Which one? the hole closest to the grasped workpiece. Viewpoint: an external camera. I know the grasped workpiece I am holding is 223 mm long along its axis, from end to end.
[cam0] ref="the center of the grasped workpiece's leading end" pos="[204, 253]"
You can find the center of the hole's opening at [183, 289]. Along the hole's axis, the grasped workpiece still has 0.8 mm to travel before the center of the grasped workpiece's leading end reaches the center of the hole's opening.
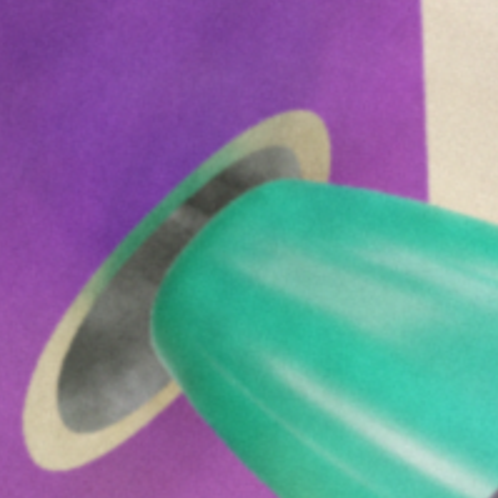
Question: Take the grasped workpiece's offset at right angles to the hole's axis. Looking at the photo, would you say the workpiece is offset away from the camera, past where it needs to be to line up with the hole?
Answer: No
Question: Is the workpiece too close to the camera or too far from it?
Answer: Too close
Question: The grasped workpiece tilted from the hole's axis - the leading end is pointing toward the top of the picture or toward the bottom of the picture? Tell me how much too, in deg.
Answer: up, 0.5°
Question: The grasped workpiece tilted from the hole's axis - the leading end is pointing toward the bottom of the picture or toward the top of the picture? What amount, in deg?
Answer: up, 0.5°
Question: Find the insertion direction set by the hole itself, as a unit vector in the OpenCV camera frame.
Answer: [-0.76, -0.46, 0.46]
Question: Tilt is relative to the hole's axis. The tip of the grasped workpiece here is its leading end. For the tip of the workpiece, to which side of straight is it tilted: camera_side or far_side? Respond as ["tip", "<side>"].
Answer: ["tip", "camera_side"]
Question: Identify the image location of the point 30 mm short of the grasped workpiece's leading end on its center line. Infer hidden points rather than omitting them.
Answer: [415, 377]
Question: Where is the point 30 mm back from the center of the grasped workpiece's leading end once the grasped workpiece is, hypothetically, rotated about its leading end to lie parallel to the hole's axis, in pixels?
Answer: [411, 372]
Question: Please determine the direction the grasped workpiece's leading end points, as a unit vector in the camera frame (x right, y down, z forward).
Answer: [-0.78, -0.48, 0.41]
